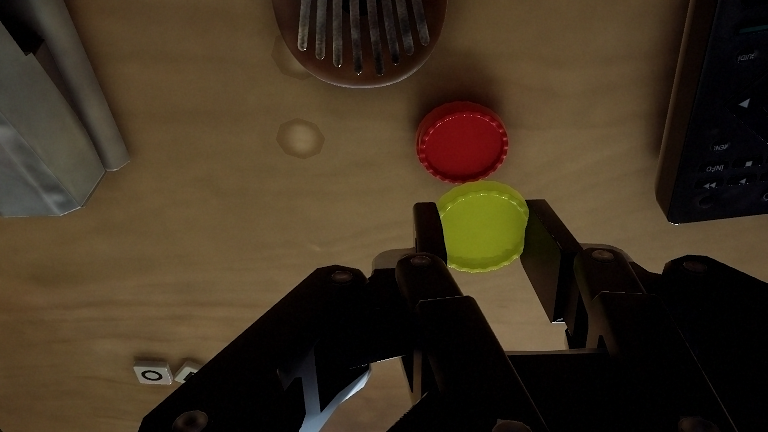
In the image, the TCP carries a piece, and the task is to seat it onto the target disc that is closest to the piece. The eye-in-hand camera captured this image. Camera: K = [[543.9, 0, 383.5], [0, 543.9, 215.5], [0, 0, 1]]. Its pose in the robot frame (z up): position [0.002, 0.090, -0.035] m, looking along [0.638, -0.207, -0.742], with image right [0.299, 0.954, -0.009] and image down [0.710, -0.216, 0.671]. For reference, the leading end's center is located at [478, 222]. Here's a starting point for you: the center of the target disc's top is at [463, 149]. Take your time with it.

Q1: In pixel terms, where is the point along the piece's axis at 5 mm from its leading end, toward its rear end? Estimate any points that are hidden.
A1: [480, 232]
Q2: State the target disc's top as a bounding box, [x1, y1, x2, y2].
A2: [419, 111, 508, 184]
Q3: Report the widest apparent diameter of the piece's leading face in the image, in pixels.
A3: 102 px
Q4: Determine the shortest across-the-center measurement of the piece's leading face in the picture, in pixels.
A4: 80 px
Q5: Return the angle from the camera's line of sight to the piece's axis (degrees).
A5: 37°
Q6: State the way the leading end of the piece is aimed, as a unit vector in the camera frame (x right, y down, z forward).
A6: [-0.01, -0.58, 0.82]
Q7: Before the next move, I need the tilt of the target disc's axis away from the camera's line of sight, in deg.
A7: 36°
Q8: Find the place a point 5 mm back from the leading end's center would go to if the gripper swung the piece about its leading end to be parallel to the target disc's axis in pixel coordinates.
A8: [480, 233]
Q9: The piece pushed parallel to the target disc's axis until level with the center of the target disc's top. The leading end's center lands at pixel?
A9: [466, 157]
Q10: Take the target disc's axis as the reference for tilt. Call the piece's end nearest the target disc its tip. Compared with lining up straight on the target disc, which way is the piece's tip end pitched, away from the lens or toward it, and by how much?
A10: Away from the lens, 6°
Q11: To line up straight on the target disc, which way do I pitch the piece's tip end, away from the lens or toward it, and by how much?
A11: Toward the lens, 6°
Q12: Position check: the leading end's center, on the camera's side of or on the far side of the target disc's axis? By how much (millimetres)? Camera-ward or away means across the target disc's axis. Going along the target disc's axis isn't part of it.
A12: Far side, 4 mm
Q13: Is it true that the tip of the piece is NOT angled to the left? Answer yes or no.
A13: no
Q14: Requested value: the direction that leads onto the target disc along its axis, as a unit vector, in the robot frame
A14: [0.00, 0.00, -1.00]
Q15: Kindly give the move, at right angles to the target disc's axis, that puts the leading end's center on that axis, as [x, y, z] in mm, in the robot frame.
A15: [-3.7, -0.3, 0.0]
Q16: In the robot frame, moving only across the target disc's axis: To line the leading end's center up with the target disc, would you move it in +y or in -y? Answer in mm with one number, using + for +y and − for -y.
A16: 0
